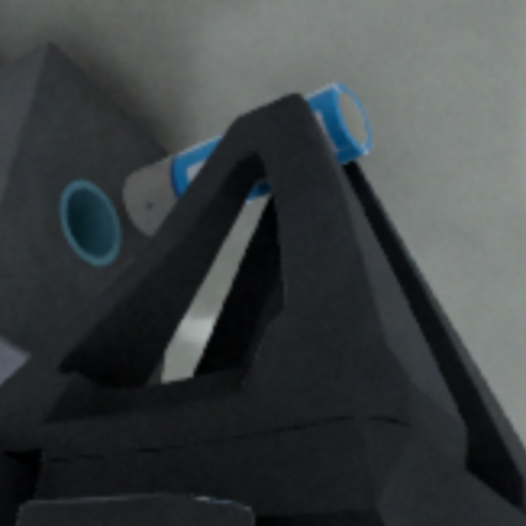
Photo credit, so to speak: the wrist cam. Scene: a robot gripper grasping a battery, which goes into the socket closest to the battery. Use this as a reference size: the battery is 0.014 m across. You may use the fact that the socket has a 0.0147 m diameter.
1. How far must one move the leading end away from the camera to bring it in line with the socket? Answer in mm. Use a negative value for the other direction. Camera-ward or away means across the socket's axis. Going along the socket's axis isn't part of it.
-9.4

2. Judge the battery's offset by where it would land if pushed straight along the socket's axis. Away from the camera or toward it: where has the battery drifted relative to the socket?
Away from it

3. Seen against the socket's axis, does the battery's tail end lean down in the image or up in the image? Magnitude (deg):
0°
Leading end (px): (140, 206)
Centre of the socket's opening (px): (91, 222)
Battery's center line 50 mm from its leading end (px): (353, 117)
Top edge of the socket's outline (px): (78, 188)
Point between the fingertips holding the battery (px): (294, 134)
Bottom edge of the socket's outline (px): (104, 256)
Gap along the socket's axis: 6.1 mm
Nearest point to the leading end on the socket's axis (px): (114, 213)
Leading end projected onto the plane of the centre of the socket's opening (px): (118, 215)
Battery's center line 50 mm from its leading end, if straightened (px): (356, 118)
